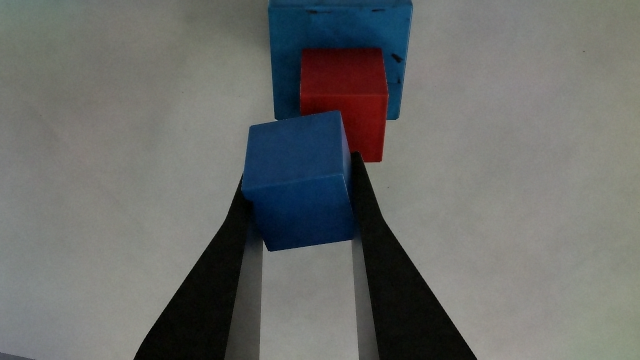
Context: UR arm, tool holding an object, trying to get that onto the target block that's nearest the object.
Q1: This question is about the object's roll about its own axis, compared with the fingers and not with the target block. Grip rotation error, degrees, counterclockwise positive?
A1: +11.2°

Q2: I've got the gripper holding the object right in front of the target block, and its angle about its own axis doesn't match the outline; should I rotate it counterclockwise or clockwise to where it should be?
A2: Rotate it 12.3° clockwise.

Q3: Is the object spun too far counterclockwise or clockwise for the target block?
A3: Counterclockwise

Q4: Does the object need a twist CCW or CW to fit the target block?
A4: It needs a 12.3° twist CW.

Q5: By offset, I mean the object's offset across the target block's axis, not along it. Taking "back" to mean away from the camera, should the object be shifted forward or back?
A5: forward

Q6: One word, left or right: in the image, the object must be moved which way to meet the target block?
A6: right

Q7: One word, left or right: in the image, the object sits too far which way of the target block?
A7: left

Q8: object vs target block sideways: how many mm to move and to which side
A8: 13 mm, right
